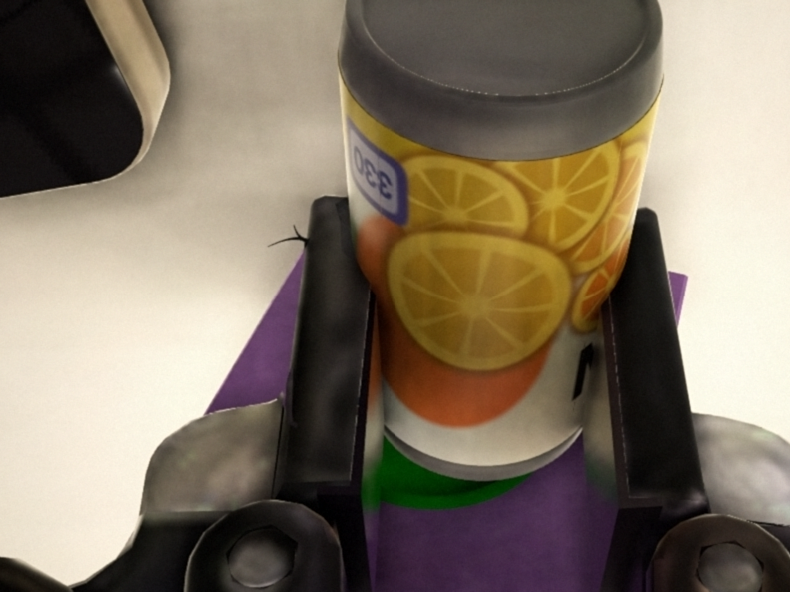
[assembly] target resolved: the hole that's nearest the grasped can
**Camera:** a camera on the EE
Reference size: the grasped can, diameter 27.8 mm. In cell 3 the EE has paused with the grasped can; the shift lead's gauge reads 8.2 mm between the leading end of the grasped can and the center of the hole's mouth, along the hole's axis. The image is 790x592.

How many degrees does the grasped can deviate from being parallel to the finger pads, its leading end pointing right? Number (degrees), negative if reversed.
0
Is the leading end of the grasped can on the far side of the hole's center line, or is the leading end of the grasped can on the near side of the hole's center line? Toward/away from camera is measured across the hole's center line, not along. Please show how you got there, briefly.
Leading end at (480, 387), hole at (432, 404)
Gap along the axis ≈ 8.2 mm
Pushed straight in, it lands at (476, 431)
Its miss has a component of 23.6 px to the near side
Scale that way ≈ 6.03 px/mm
Offset = 23.6 / 6.03 = 3.9 mm
=> Near side
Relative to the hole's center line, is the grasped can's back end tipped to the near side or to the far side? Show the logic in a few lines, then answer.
If it were straight, the grasped can would be seen about 42° from end-on
It's seen about 38° from end-on
Its back end leans 42 - 38 = 4° to the near side, so its leading end points to the far side
=> Near side
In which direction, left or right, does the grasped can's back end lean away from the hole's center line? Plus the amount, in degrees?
1° left
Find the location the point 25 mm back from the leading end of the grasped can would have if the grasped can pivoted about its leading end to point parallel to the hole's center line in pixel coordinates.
(496, 223)
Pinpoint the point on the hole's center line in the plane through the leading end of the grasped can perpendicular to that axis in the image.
(434, 360)
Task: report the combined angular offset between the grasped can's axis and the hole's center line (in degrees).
4
